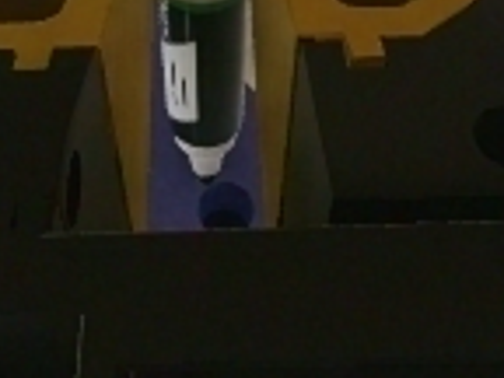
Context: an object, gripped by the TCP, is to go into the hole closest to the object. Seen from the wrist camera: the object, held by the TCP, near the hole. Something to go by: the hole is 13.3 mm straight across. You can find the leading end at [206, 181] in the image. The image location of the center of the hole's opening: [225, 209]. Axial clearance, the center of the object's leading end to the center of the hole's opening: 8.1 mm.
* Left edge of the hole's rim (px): [197, 207]
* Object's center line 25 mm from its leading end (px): [205, 119]
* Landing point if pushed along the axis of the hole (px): [206, 194]
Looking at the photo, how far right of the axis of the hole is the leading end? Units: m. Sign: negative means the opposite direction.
-0.0047
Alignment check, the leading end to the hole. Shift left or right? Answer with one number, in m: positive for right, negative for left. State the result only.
0.0047
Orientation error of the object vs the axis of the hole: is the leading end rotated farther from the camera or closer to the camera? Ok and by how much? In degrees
8.3° closer
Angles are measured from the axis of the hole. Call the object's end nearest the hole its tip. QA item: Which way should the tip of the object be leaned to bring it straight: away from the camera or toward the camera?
The tip should be leaned 8.3° away from the camera.
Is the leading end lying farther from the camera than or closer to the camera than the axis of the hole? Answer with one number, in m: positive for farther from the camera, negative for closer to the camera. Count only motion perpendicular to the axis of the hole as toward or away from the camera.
0.0032
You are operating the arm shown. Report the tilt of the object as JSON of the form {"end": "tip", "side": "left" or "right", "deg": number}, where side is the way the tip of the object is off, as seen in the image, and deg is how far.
{"end": "tip", "side": "right", "deg": 1.5}
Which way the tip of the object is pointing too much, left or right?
It points too much to the right.
